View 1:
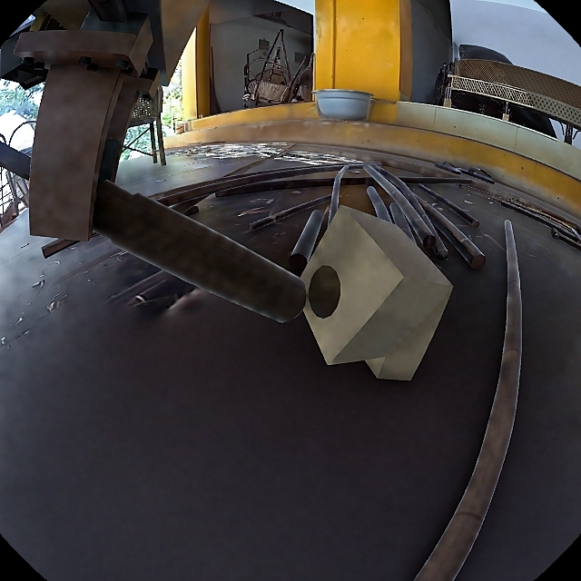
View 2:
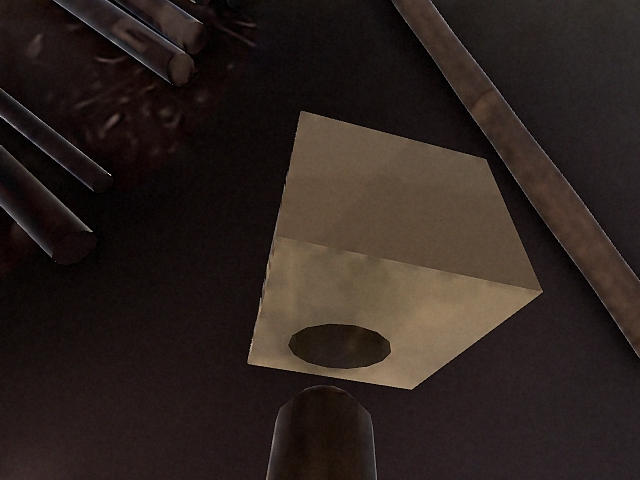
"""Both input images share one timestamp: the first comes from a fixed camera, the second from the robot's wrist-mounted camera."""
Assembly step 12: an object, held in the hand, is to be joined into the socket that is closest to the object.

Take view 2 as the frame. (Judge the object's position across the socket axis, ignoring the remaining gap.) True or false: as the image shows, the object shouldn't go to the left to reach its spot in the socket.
True
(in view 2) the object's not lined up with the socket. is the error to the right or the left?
to the left
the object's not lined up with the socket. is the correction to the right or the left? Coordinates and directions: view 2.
to the right
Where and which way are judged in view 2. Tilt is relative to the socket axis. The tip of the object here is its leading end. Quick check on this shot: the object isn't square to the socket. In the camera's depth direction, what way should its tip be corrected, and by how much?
Toward the camera, 21°
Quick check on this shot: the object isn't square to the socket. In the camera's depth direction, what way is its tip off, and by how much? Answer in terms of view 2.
Away from the camera, 21°
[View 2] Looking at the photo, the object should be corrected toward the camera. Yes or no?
Yes
